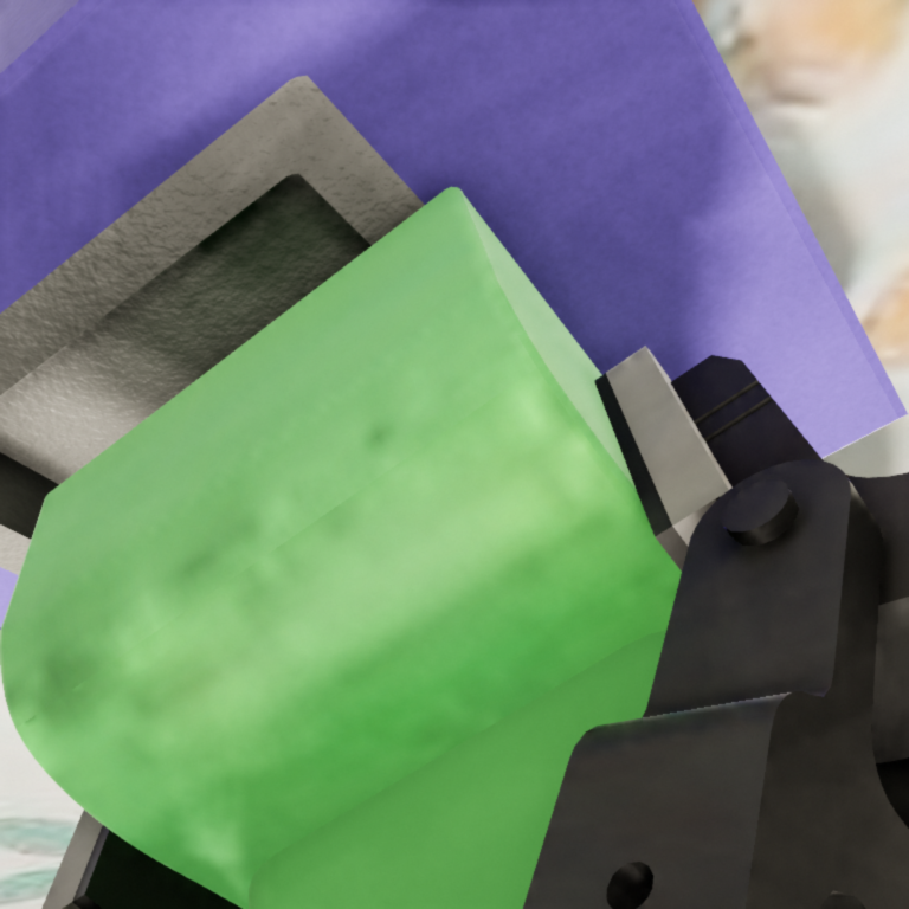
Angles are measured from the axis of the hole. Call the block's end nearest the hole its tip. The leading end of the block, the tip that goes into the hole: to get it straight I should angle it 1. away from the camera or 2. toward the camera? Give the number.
2
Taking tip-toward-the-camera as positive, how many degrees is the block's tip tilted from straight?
-14 degrees
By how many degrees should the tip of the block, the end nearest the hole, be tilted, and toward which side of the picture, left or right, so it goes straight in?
2° to the left
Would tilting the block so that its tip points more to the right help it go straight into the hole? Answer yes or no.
no
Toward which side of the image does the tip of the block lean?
Right
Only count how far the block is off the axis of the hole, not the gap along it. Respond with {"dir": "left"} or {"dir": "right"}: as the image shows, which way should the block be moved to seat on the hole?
{"dir": "left"}
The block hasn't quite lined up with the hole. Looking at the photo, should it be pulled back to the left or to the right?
It should be pulled back to the left.
